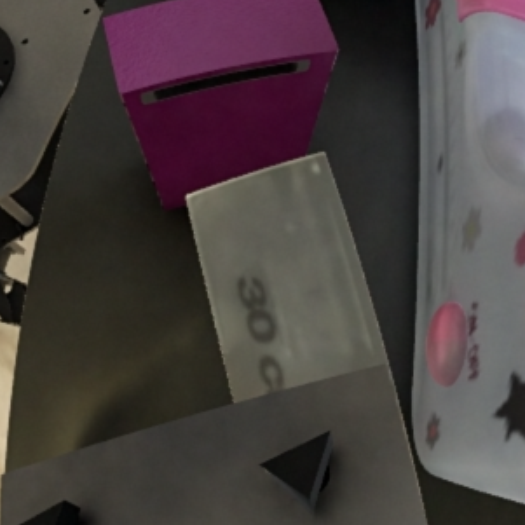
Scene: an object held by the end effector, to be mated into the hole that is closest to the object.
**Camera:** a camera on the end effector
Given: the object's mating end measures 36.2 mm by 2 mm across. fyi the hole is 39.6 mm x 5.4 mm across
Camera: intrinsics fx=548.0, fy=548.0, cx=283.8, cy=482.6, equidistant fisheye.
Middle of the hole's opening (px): (226, 79)
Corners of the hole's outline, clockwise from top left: (152, 91), (298, 61), (296, 71), (155, 101)
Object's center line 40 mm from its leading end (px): (294, 319)
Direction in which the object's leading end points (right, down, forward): [-0.24, -0.97, -0.04]
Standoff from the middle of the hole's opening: 32.4 mm
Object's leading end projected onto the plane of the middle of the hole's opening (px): (223, 72)
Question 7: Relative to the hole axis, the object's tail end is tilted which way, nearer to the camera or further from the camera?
Nearer
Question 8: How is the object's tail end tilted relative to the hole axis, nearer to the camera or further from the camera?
Nearer
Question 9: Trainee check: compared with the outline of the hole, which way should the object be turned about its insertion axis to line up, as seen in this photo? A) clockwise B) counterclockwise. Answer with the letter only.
A
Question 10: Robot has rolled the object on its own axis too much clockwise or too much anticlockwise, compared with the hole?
anticlockwise
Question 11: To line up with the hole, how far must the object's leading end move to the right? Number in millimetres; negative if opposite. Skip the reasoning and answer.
0.1
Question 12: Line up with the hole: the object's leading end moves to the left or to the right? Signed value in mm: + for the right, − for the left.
0.1
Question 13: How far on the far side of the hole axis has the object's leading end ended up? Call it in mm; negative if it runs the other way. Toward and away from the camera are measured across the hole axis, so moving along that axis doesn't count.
-3.9
